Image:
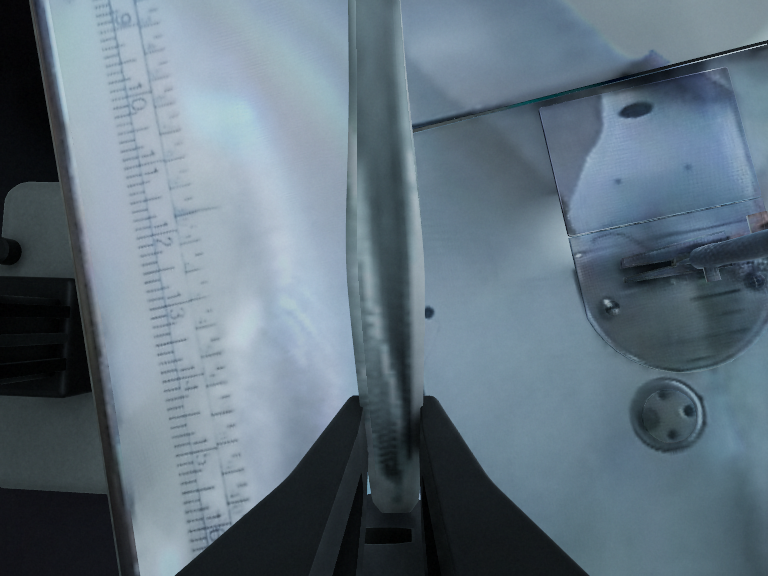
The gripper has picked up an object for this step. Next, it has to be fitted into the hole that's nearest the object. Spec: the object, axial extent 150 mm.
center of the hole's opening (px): (384, 535)
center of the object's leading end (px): (395, 506)
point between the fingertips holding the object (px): (393, 418)
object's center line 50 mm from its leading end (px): (391, 377)
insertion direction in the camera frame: [0.05, 0.93, 0.37]
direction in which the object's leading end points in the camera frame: [0.03, 0.74, 0.67]
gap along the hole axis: 3.9 mm
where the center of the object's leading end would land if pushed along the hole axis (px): (396, 518)
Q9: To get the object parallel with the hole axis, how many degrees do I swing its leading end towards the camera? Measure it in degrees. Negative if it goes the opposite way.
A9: 20.2
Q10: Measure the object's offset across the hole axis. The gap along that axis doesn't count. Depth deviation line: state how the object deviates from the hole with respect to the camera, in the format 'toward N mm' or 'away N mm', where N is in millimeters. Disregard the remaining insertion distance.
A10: away 5.0 mm
